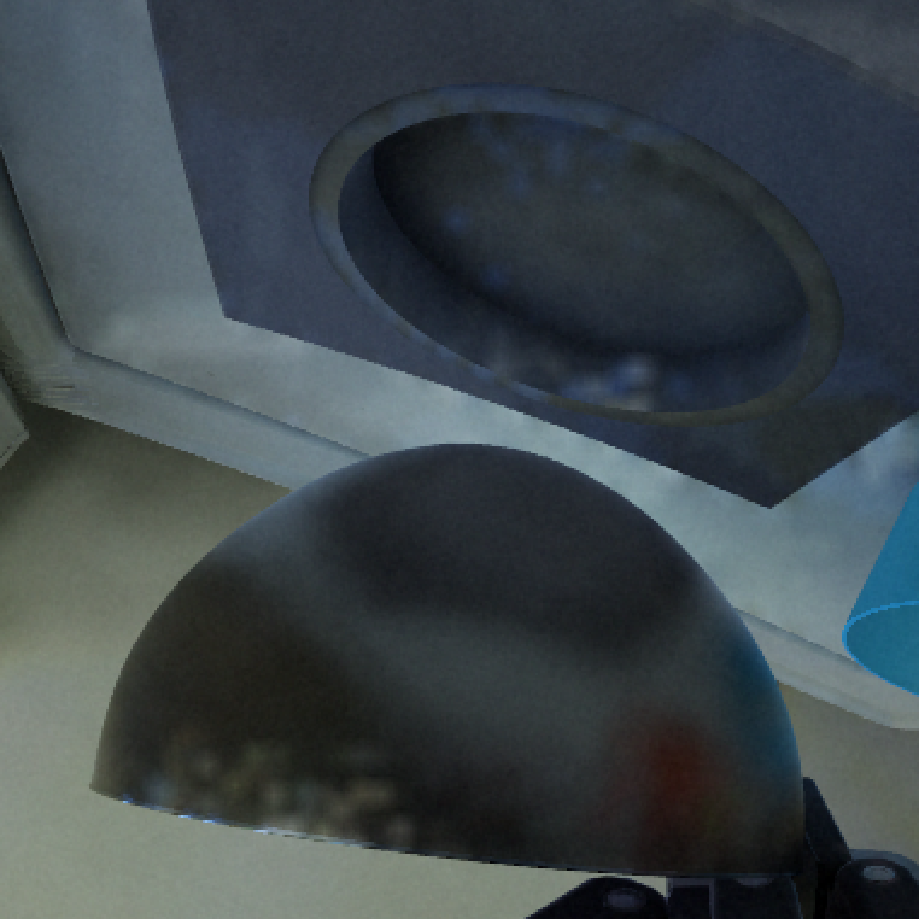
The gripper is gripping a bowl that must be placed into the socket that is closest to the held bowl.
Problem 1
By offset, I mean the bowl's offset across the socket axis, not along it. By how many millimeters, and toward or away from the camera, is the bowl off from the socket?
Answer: 27.3 mm away from the camera.

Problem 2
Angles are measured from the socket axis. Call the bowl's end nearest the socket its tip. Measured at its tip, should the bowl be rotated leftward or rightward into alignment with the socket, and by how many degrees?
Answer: Rightward, 9°

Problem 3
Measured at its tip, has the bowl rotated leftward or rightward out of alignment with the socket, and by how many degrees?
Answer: Leftward, 9°

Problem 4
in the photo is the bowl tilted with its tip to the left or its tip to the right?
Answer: left
